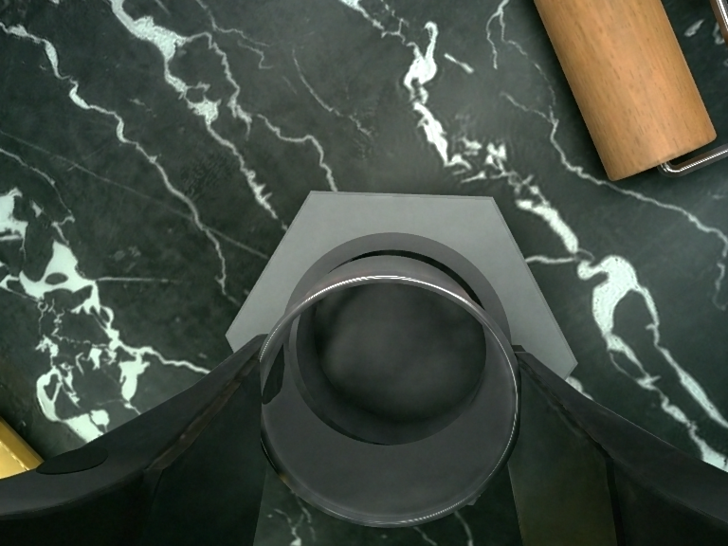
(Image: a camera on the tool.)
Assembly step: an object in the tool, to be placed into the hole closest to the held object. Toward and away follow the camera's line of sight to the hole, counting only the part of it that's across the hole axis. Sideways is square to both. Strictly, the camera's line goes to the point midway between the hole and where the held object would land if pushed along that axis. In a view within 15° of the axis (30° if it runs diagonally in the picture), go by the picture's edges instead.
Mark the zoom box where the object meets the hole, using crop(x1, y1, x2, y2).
crop(180, 170, 550, 540)
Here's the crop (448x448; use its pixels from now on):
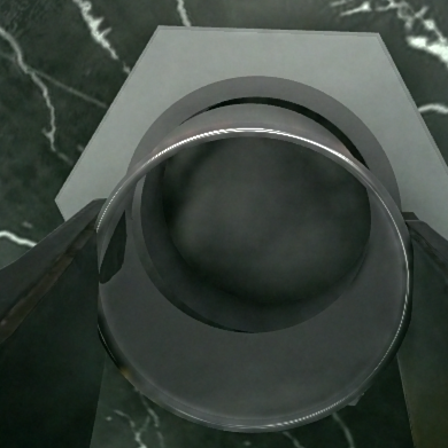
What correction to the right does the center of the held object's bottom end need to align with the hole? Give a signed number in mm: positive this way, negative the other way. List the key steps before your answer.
Leading end at [250, 223], hole at [256, 216]
Gap along the axis ≈ 7.9 mm
Pushed straight in, it lands at [254, 215]
Its miss has a component of 2.7 px to the left
Scale that way ≈ 4.08 px/mm
Offset = 2.7 / 4.08 = 0.7 mm
So: +0.7
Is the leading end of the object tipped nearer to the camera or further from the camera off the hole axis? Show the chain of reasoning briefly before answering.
Leading end at [250, 223]
30 mm back along its center line: [249, 275]
If it were straight, that would be at [229, 260]
The difference has a component of 4.0 px further from the camera
At about 5.01 px/mm, that's 4.0 / 5.01 = 0.8 mm
Its back end leans asin(0.8 / 30) = 2° that way, so its leading end points nearer to the camera
So: nearer
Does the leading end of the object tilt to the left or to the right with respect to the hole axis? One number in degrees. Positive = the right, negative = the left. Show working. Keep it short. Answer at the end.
Leading end at [250, 223]
30 mm back along its center line: [249, 275]
If it were straight, that would be at [229, 260]
The difference has a component of 24.3 px to the right
At about 5.28 px/mm, that's 24.3 / 5.28 = 4.6 mm
Its back end leans asin(4.6 / 30) = 9° that way, so its leading end points to the left
So: -9
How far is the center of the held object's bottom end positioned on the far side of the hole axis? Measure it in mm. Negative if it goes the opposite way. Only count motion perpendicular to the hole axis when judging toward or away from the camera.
-0.1
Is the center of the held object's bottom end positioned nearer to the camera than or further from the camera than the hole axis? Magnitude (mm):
0.1 mm nearer
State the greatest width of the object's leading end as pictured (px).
243
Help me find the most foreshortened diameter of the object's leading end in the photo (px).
229
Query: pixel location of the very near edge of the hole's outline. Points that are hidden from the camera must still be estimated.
[313, 110]
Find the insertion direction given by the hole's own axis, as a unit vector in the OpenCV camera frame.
[0.17, -0.10, 0.98]
